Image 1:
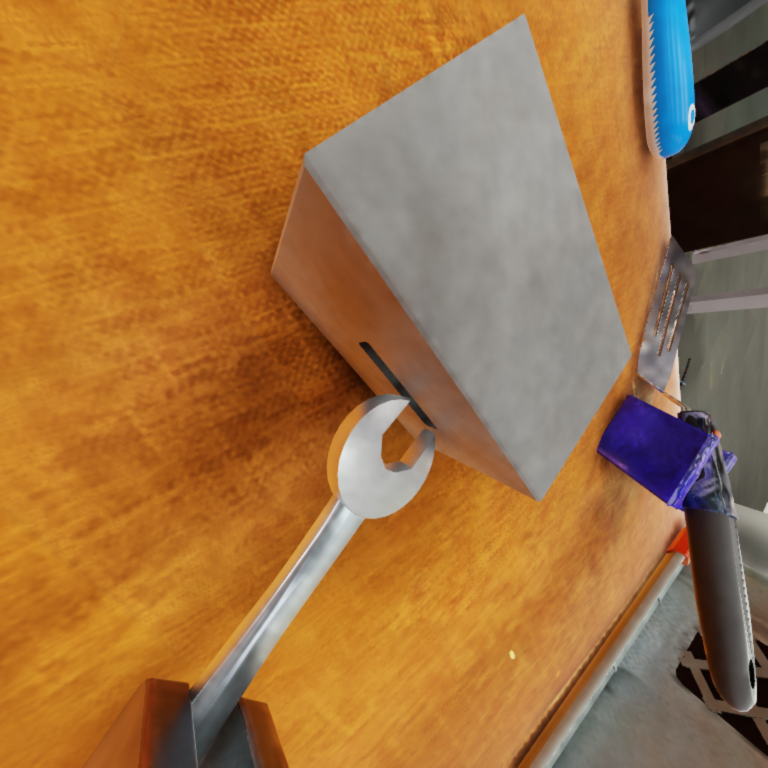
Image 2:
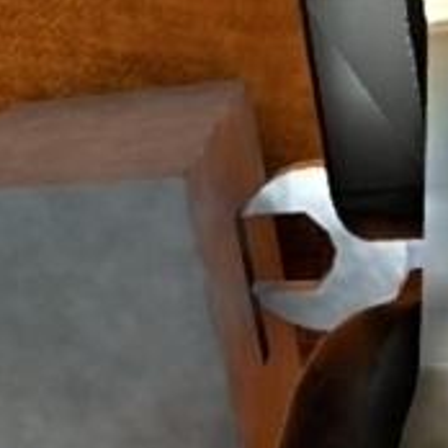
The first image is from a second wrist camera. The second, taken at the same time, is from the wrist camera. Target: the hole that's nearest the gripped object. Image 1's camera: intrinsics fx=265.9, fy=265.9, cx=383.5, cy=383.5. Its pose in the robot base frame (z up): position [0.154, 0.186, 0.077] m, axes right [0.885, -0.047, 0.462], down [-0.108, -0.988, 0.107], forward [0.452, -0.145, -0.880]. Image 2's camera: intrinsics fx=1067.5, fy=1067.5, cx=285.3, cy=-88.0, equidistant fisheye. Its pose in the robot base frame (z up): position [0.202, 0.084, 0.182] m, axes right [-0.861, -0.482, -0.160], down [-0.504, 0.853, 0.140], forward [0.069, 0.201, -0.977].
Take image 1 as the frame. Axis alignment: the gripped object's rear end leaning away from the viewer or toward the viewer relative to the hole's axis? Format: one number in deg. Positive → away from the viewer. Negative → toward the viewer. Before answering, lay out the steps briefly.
If it were straight, the gripped object would be seen about 74° from end-on
It's seen about 72° from end-on
Its rear end leans 74 - 72 = 2° toward the viewer, so its leading end points away from the viewer
Answer: -2

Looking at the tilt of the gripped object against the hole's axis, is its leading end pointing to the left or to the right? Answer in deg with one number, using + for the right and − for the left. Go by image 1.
-5

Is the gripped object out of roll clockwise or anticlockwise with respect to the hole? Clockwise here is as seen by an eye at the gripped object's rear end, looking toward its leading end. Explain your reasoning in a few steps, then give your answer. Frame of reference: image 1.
Across its leading end, its midline runs from (401, 390) to (432, 430)
Matched to the hole, that would run from (397, 390) to (436, 431)
So it's rolled about 9° clockwise
Answer: Clockwise

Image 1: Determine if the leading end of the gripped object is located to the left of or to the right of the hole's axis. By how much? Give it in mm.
7.1 mm right

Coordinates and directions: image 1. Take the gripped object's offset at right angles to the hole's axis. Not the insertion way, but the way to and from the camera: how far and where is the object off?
2.6 mm too far from the camera

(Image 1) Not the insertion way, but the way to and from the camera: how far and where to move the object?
2.6 mm closer to the camera
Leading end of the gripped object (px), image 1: (417, 411)
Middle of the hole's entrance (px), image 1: (400, 388)
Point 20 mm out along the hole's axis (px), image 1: (342, 451)
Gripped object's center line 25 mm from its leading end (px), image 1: (355, 499)
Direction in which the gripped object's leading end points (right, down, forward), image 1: [0.59, -0.74, 0.31]
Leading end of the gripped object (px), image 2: (247, 253)
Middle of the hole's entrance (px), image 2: (252, 288)
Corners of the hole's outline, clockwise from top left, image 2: (240, 204), (270, 352), (264, 369), (234, 218)
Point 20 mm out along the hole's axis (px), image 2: (369, 280)
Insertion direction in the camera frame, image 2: [-0.97, 0.14, 0.18]
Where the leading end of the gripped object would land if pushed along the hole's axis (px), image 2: (243, 253)
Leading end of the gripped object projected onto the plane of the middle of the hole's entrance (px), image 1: (419, 409)

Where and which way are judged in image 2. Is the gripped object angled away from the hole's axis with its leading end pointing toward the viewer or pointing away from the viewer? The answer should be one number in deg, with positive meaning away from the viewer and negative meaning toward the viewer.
5
